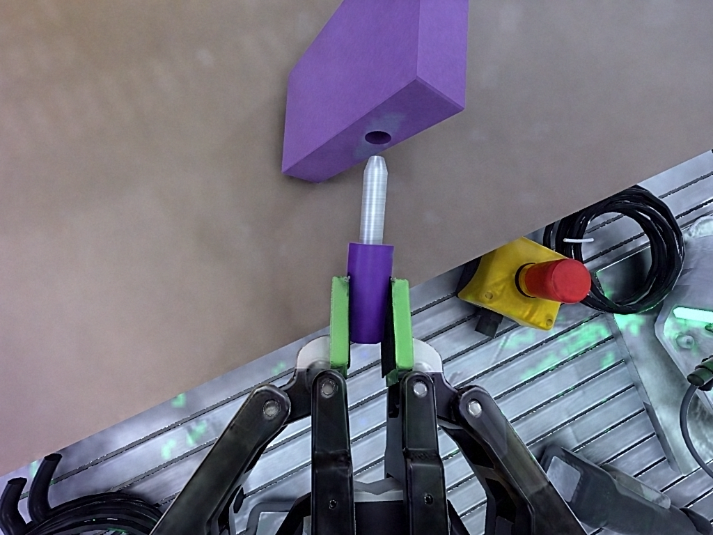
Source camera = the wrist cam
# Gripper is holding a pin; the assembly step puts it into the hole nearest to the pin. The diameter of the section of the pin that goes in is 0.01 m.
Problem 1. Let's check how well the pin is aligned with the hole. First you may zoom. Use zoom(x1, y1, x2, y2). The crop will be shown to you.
zoom(310, 90, 470, 250)
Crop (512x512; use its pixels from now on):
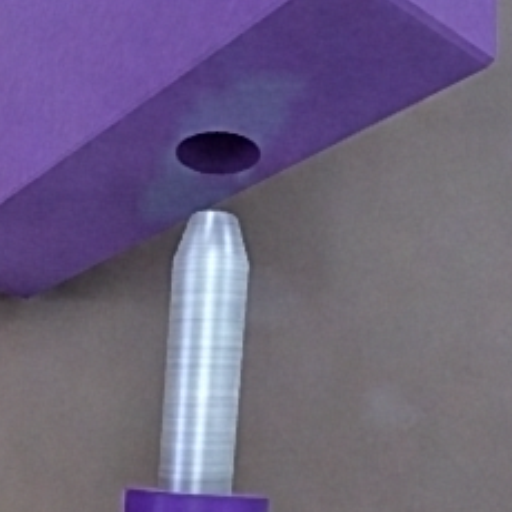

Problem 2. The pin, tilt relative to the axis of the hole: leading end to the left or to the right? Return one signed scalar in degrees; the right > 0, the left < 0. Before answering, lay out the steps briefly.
Leading end at (214, 216)
30 mm back along its center line: (197, 445)
If it were straight, that would be at (202, 441)
The difference has a component of 4.2 px to the left
At about 7.56 px/mm, that's 4.2 / 7.56 = 0.6 mm
Its back end leans asin(0.6 / 30) = 1° that way, so its leading end points to the right
So: +1

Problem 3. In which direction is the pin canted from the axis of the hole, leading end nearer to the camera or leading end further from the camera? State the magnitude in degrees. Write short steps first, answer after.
If it were straight, the pin would be seen about 66° from end-on
It's seen about 76° from end-on
Its back end leans 76 - 66 = 10° further from the camera, so its leading end points nearer to the camera
So: nearer, 10°

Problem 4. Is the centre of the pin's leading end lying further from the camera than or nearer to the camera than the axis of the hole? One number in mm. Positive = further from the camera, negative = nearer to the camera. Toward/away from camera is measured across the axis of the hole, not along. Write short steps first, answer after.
Leading end at (214, 216), hole at (217, 154)
Gap along the axis ≈ 7.1 mm
Pushed straight in, it lands at (217, 163)
Its miss has a component of 9.5 px further from the camera
Scale that way ≈ 3.82 px/mm
Offset = 9.5 / 3.82 = 2.5 mm
So: +2.5

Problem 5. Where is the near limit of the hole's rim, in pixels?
(219, 131)

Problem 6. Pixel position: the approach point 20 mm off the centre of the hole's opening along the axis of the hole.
(209, 305)

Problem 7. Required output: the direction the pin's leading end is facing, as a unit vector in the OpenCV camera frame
[0.07, -0.99, -0.11]
